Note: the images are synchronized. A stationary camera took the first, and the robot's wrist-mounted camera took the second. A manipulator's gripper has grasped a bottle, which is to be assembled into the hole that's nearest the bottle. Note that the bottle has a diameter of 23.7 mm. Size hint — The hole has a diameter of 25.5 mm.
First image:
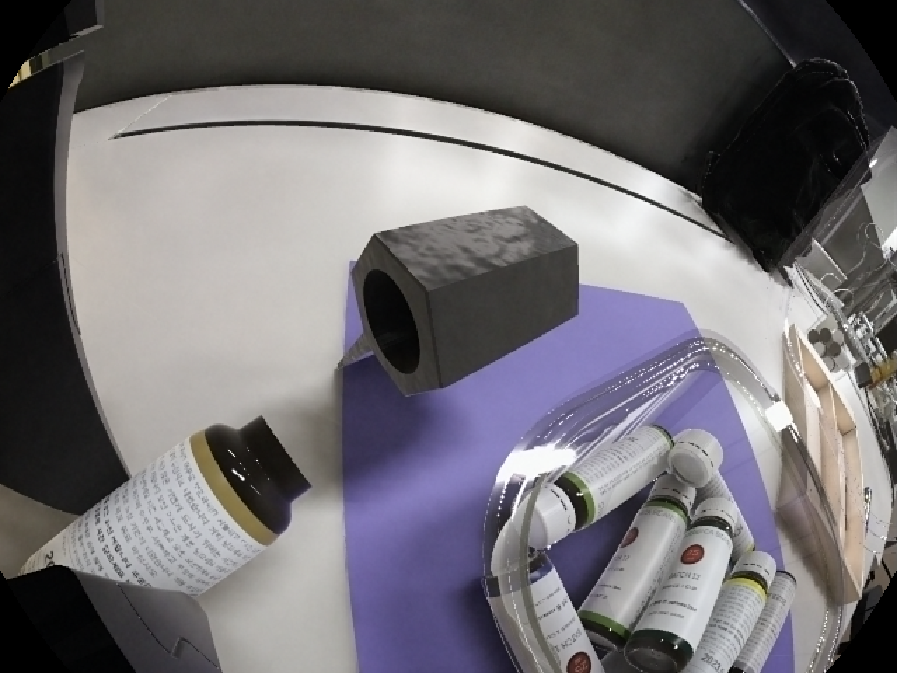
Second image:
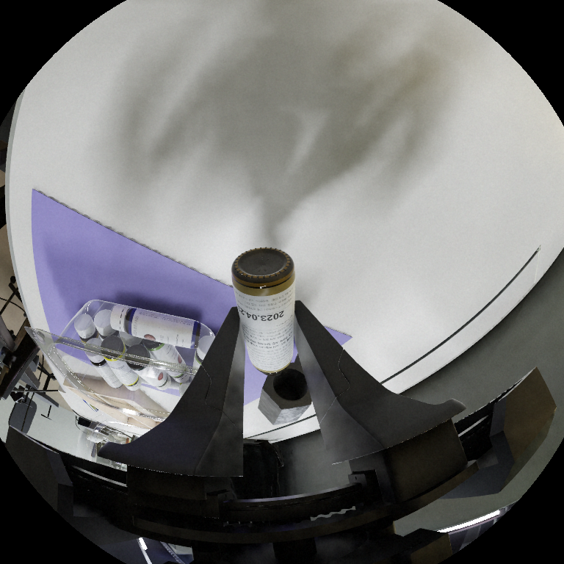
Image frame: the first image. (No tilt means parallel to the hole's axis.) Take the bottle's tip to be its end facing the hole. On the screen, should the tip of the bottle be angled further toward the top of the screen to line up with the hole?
No
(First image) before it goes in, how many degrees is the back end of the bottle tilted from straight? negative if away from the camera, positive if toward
+2°
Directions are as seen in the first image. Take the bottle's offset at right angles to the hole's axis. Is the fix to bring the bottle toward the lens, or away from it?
Away from the lens, 7.7 mm.
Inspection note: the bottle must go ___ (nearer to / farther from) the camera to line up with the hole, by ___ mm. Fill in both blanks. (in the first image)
Farther from, 7.7 mm
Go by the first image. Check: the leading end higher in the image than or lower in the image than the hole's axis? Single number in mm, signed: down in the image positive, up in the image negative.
15.5
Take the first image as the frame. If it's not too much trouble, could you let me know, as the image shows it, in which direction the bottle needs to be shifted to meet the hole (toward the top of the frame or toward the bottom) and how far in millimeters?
Toward the top of the frame, 15.5 mm
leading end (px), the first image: (286, 451)
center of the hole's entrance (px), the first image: (388, 322)
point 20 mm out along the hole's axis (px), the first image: (308, 354)
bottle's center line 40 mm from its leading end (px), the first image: (132, 560)
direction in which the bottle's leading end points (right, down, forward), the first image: [0.69, -0.49, 0.54]
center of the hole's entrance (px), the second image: (291, 384)
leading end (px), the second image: (272, 363)
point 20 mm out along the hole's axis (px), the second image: (296, 372)
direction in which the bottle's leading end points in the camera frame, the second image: [0.02, 0.78, 0.62]
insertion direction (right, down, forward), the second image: [-0.15, 0.75, 0.64]
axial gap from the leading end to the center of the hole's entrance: 32.5 mm
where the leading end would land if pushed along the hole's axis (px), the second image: (266, 385)
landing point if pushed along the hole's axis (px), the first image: (429, 381)
